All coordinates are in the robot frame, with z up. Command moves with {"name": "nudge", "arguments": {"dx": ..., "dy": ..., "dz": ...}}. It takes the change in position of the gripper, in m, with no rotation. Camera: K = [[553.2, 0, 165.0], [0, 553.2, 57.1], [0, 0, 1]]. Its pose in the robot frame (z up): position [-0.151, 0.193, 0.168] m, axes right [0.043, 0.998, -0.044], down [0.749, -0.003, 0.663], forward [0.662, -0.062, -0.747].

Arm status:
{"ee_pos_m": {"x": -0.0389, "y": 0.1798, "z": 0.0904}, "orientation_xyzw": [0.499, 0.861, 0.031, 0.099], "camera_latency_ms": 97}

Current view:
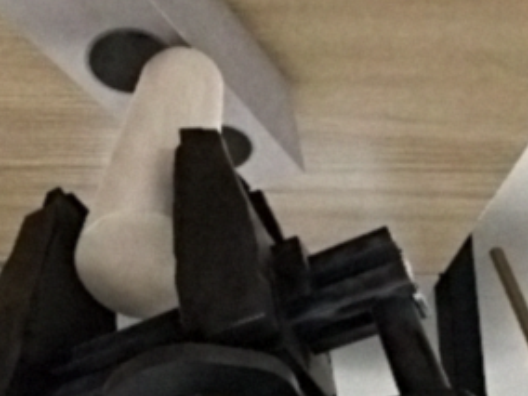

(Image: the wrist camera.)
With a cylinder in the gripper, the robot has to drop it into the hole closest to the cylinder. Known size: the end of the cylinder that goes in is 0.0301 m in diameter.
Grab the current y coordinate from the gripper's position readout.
0.1798

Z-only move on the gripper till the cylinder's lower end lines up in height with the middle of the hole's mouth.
{"name": "nudge", "arguments": {"dx": 0.0000, "dy": 0.0000, "dz": -0.0087}}

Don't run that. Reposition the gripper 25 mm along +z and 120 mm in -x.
{"name": "nudge", "arguments": {"dx": -0.1200, "dy": 0.0000, "dz": 0.0250}}
